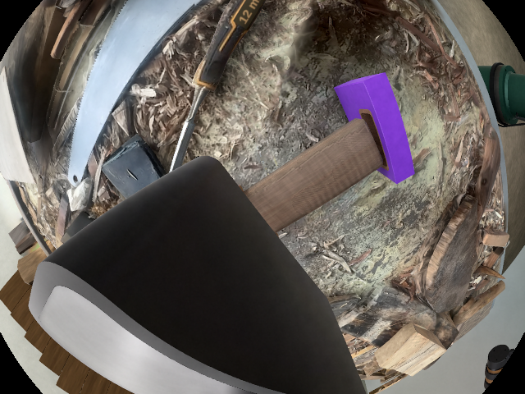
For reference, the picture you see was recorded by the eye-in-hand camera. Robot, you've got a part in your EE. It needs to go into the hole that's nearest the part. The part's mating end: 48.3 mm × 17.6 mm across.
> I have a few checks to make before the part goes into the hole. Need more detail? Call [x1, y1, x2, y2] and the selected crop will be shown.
[200, 40, 430, 270]
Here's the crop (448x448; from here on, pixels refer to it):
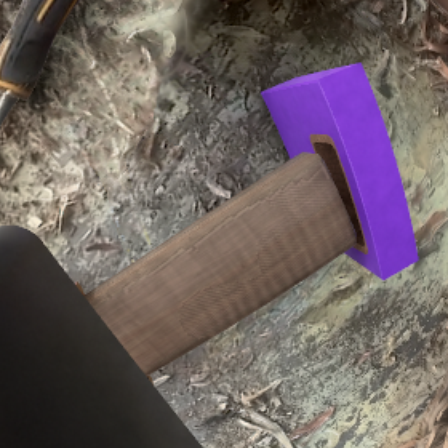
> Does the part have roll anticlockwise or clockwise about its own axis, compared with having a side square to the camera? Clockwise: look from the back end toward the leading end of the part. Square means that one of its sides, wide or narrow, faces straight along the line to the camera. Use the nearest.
Clockwise
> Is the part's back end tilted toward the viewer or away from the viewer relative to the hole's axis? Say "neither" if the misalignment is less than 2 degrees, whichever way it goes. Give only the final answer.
neither
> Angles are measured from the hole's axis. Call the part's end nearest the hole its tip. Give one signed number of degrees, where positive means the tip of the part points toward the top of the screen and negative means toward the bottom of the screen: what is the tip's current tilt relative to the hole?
6.2
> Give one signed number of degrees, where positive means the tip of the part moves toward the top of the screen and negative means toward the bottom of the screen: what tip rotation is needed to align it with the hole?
-6.2
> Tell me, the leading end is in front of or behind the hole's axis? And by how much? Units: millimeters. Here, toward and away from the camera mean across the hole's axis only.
2.1 mm in front
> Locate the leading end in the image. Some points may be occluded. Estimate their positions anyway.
(334, 196)
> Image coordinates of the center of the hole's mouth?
(340, 194)
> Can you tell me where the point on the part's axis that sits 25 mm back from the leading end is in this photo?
(291, 224)
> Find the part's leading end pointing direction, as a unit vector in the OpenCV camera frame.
[0.82, -0.53, -0.22]
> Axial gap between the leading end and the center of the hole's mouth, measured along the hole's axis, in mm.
4.4 mm
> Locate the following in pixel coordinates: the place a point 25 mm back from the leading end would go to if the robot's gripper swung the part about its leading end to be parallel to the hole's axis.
(289, 218)
